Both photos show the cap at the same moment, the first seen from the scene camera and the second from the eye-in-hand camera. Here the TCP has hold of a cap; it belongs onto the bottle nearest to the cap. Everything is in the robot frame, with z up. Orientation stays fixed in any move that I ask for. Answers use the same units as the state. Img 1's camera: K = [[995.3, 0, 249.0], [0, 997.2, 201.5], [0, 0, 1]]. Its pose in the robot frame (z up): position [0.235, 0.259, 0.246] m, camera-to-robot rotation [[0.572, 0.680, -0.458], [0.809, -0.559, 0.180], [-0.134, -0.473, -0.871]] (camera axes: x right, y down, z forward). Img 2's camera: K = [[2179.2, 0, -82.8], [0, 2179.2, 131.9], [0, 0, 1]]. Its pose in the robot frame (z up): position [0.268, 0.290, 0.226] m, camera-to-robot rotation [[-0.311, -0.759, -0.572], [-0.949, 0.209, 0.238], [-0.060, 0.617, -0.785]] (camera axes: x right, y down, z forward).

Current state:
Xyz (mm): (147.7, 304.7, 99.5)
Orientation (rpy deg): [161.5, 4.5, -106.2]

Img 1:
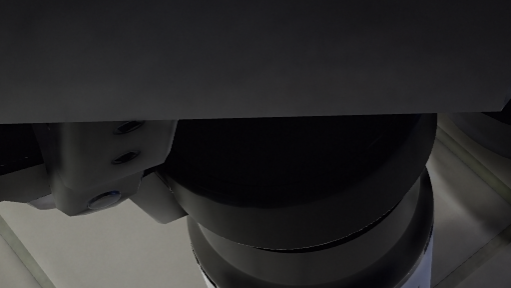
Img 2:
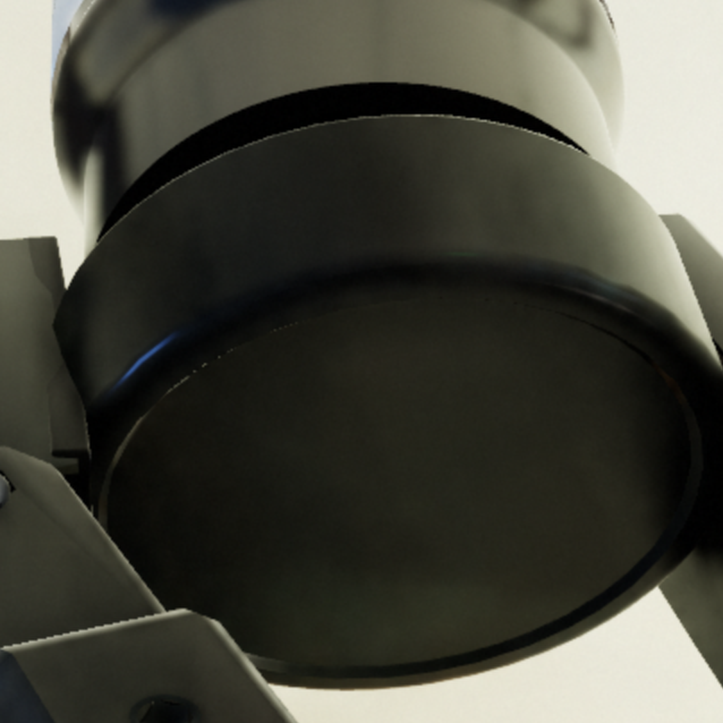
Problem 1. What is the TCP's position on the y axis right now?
304.7
